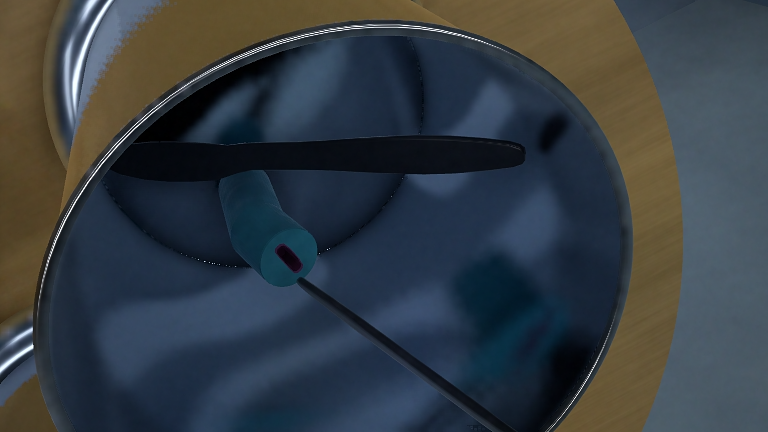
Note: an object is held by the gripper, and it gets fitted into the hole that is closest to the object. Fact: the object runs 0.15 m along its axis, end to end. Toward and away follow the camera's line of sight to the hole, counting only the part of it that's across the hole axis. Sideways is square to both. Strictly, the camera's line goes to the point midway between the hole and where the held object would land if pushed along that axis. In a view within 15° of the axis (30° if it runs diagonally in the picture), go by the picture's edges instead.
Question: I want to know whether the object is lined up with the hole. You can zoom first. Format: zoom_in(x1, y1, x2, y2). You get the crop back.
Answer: zoom_in(250, 220, 390, 360)
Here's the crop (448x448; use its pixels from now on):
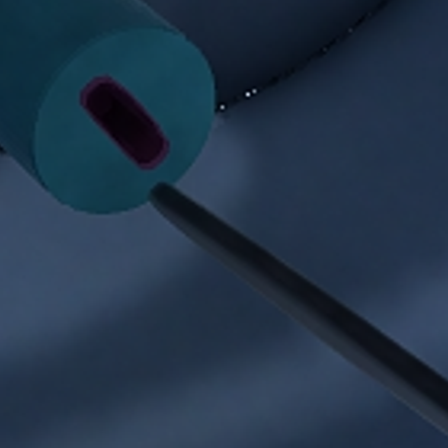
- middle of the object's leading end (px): (166, 200)
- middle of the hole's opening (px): (126, 122)
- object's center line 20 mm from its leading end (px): (279, 282)
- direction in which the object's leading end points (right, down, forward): [-0.59, -0.31, 0.74]
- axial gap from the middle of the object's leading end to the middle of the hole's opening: 10.3 mm
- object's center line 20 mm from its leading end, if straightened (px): (271, 297)
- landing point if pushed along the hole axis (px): (116, 154)

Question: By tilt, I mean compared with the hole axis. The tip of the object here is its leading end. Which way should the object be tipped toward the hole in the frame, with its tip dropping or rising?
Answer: rising

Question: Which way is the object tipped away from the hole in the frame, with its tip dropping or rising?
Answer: dropping
